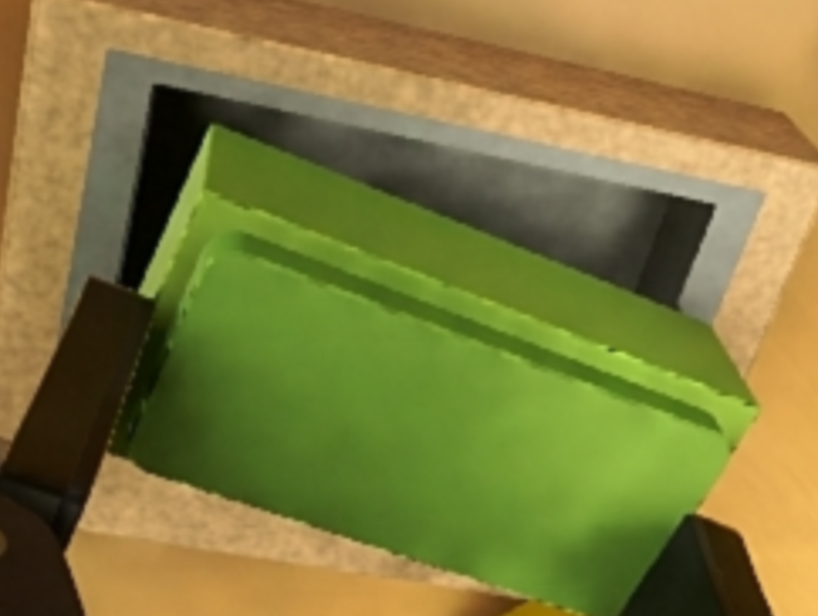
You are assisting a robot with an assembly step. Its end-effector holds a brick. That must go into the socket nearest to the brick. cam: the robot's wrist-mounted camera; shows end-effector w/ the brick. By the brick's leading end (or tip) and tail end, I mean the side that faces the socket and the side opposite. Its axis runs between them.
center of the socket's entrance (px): (407, 276)
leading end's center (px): (415, 341)
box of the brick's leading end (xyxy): [110, 120, 711, 525]
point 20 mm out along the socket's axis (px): (421, 362)
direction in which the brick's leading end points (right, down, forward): [-0.08, -0.46, 0.89]
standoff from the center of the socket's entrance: 2.8 mm
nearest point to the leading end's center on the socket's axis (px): (409, 287)
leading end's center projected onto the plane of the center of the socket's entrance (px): (413, 329)
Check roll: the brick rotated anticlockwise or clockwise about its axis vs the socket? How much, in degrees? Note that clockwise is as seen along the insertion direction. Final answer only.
11 degrees clockwise
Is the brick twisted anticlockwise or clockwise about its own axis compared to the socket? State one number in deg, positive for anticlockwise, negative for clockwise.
-11
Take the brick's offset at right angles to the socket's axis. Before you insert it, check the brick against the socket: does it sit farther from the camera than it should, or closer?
Farther
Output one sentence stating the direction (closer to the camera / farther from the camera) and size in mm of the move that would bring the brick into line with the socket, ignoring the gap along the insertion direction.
Move it 7.1 mm closer to the camera.
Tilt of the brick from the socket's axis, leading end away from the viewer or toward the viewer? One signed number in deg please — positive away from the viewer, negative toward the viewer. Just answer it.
1
